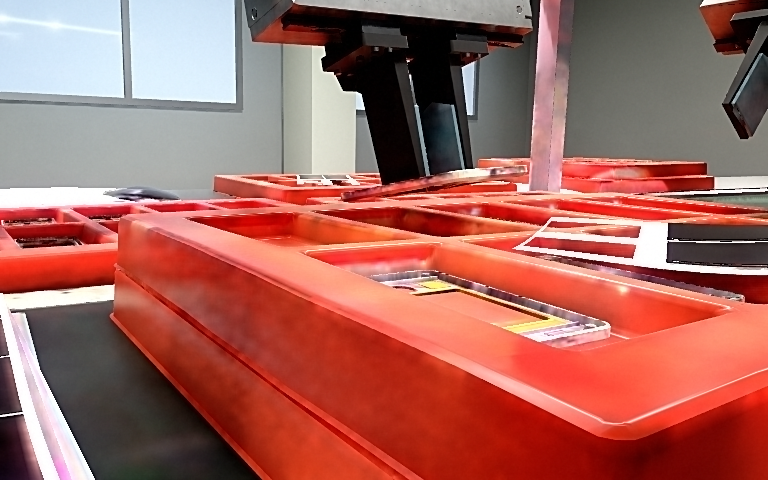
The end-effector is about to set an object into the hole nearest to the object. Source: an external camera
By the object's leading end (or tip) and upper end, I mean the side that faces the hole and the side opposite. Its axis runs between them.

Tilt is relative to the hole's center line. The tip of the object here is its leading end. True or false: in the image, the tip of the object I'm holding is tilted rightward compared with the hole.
True
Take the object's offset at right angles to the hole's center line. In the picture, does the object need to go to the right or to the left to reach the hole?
It needs to go to the left.
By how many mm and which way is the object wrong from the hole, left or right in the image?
6.6 mm right
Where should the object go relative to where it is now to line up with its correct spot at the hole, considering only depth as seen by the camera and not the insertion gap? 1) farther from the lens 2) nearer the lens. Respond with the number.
1
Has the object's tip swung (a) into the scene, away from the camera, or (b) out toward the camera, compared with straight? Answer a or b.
b
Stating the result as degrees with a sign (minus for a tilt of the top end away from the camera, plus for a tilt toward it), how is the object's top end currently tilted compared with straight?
-6.5°
